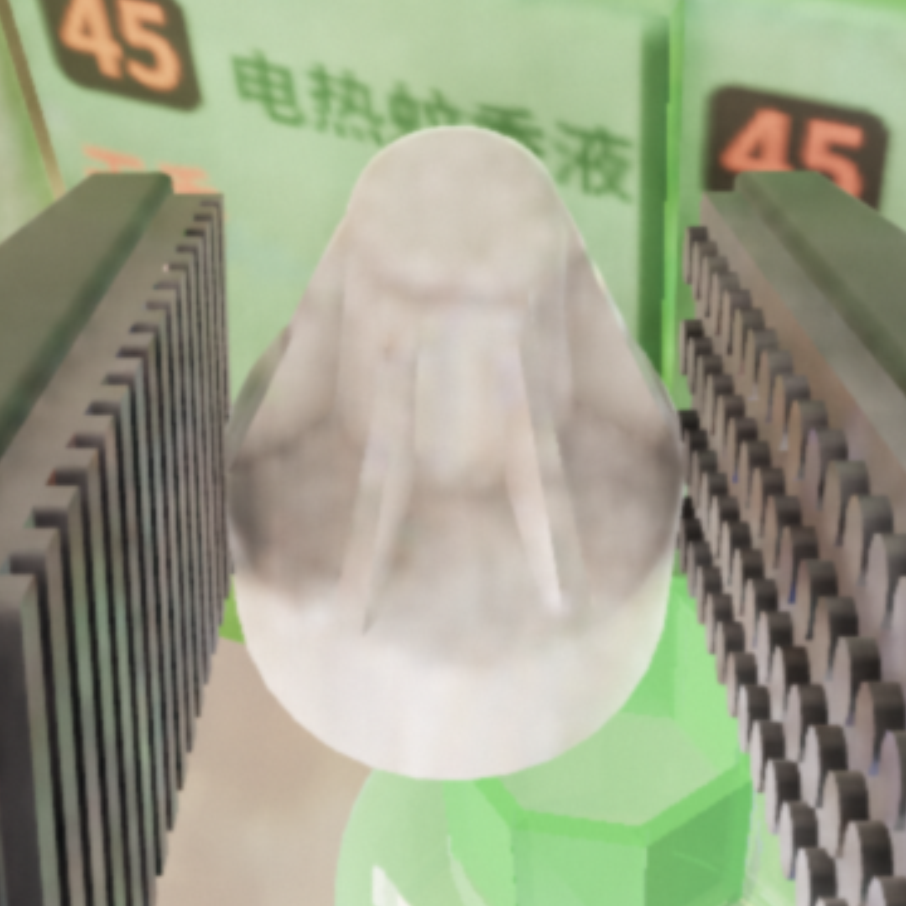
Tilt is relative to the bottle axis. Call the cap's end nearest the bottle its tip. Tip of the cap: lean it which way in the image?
Right
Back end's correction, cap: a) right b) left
b
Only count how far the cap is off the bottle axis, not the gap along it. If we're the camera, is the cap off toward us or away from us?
away from us
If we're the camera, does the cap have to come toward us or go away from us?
toward us
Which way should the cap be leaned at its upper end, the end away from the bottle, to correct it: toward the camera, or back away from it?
Back away from it
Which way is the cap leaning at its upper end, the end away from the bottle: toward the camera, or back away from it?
Toward the camera
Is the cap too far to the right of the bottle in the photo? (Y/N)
N
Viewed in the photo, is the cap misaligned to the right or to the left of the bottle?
Left
